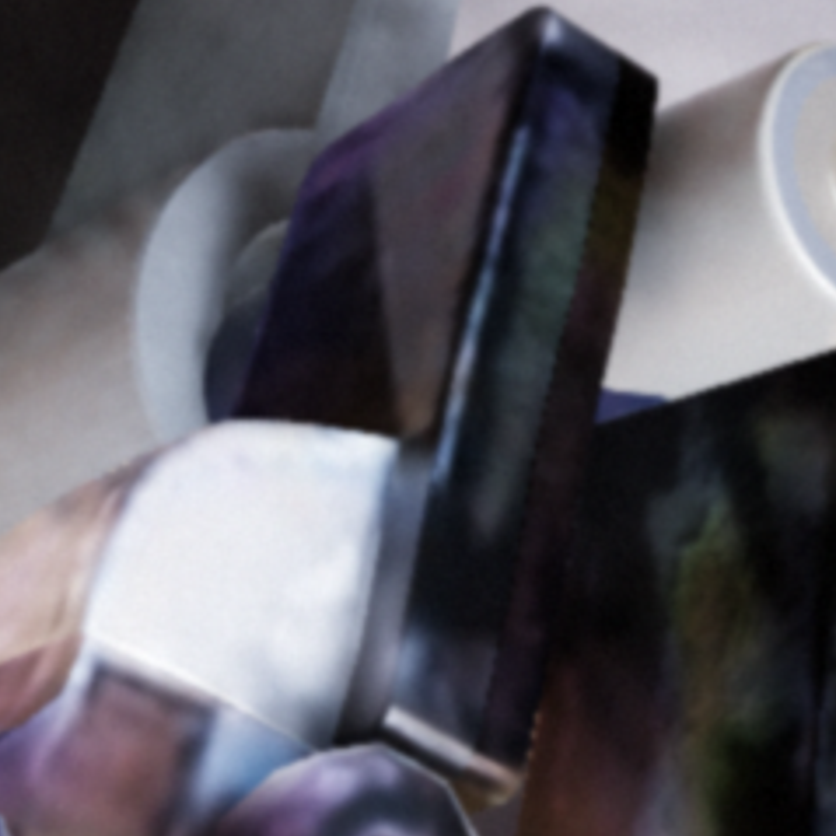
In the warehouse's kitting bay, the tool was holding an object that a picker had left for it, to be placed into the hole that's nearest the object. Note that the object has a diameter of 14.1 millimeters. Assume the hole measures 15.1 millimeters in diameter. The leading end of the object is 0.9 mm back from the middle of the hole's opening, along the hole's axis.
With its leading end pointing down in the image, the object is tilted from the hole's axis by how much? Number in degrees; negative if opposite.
-1.4
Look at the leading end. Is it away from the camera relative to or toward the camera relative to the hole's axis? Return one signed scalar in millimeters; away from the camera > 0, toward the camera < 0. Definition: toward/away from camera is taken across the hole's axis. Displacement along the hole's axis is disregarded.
-4.1
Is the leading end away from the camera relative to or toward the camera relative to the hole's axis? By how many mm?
Toward, 4.1 mm
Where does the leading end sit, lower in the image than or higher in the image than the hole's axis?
Lower
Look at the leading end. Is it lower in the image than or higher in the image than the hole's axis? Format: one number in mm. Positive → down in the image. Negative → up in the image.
2.8
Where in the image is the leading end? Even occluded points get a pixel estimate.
(299, 394)
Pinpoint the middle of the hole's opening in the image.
(326, 333)
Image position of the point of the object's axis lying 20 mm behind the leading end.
(498, 318)
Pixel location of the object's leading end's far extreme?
(384, 355)
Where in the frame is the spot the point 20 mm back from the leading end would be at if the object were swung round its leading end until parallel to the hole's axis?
(494, 310)
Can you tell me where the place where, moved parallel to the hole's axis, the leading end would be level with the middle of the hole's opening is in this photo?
(291, 397)
